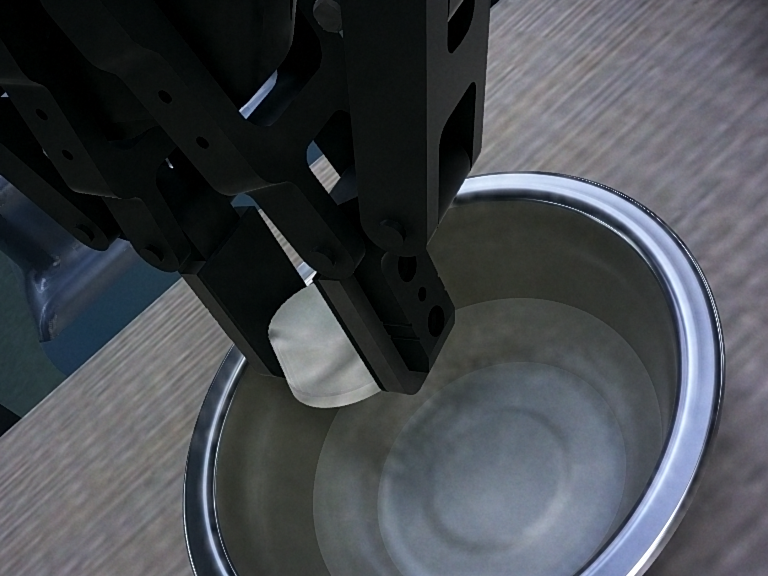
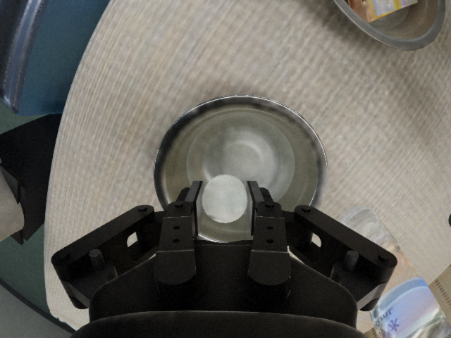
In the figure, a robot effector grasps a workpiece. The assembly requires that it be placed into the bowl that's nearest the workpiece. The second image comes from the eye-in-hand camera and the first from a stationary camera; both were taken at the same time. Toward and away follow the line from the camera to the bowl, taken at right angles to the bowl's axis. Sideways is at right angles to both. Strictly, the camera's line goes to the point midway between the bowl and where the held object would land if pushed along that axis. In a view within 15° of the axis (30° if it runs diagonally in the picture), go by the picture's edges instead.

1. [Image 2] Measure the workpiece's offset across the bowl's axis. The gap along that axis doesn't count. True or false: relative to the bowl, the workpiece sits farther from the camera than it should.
True
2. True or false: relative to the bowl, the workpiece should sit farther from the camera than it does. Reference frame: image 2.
False
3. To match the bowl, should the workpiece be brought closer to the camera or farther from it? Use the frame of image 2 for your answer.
Closer
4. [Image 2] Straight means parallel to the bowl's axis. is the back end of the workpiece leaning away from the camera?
no
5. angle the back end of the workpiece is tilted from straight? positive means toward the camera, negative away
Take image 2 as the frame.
+18°
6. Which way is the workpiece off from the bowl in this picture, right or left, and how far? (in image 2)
Left, 12.1 mm
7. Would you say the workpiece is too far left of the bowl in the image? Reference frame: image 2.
Yes
